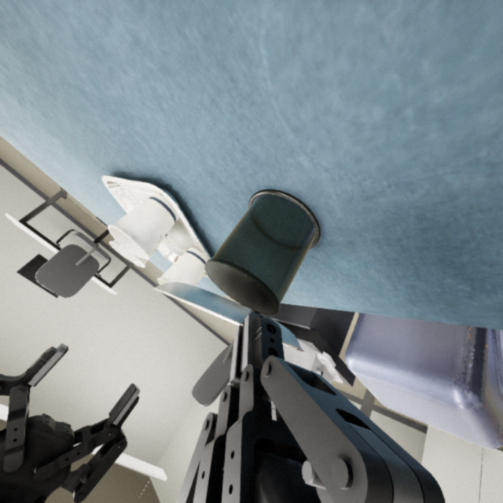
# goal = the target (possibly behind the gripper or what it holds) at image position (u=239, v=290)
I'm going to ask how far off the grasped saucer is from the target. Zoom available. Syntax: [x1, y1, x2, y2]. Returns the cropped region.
[150, 190, 360, 400]
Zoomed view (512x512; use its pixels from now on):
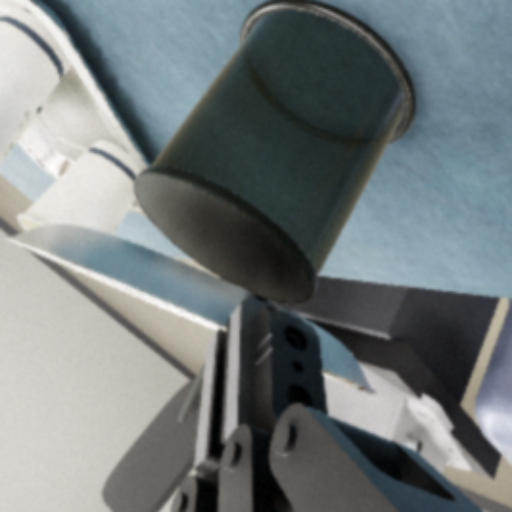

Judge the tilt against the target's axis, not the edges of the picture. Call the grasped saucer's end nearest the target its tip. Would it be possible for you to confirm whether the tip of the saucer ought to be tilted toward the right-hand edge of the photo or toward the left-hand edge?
It ought to be tilted toward the right-hand edge.

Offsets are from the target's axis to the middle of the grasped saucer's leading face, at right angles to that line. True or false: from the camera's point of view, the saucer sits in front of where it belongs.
True

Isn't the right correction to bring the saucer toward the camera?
No

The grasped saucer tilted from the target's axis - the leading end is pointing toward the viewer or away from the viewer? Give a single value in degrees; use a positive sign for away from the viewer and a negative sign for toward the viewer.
-10

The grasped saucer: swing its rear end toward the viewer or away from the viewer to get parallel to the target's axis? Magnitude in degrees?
10 deg toward
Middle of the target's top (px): (219, 243)
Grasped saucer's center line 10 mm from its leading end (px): (192, 308)
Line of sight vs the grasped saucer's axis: 86 deg
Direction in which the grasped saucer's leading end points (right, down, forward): [0.38, -0.88, 0.29]
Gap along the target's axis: 18.8 mm
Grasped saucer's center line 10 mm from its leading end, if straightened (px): (188, 305)
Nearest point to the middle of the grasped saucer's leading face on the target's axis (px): (193, 282)
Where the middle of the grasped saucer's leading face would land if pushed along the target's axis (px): (229, 241)
